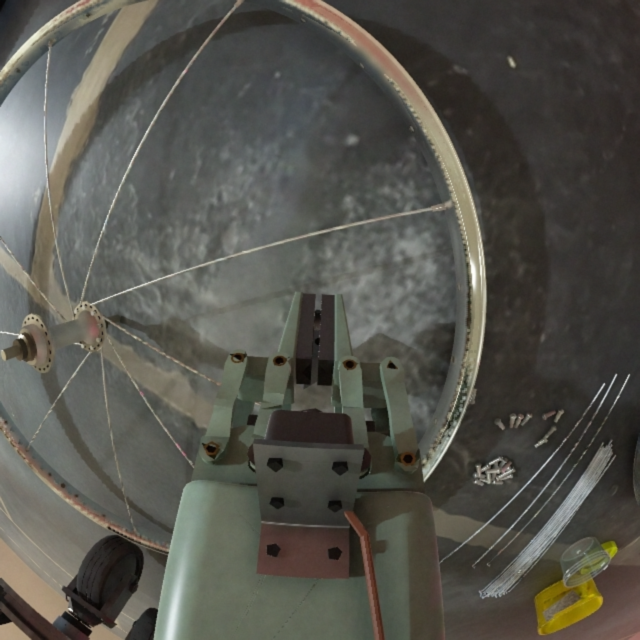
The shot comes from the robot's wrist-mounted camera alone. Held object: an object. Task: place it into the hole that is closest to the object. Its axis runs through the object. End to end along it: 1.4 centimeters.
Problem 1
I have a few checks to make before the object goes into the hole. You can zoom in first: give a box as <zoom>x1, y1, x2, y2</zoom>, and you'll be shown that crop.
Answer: <zoom>290, 280, 390, 380</zoom>
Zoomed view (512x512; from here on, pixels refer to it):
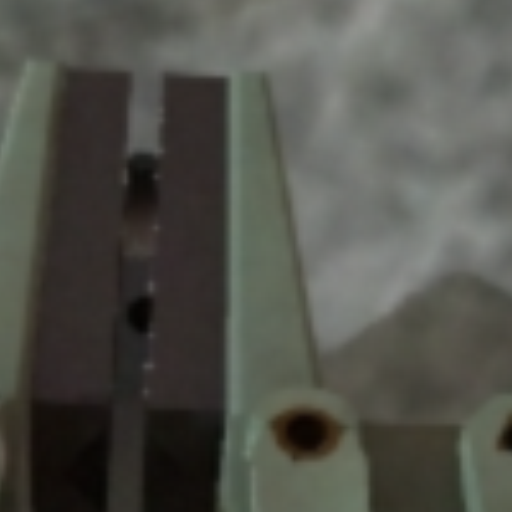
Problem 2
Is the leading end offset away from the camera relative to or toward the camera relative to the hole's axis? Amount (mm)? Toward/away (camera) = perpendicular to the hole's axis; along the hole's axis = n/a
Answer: Away, 4 mm
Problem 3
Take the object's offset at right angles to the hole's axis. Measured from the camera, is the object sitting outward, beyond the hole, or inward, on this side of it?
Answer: Outward
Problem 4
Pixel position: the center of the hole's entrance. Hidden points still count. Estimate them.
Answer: (153, 315)
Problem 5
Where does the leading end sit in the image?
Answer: (137, 245)
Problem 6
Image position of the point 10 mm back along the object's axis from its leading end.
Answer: (141, 183)
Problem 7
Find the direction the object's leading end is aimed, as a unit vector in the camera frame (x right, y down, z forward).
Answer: [-0.05, 0.76, 0.65]
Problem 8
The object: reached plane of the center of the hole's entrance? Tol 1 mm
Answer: No
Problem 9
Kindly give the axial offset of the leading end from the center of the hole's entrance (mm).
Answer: 8 mm
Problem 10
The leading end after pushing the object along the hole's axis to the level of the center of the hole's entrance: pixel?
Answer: (133, 291)
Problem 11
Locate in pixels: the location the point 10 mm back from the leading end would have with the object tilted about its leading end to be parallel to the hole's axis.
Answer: (143, 183)
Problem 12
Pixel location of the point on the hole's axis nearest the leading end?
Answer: (158, 270)
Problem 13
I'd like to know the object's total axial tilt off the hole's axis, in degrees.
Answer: 1°
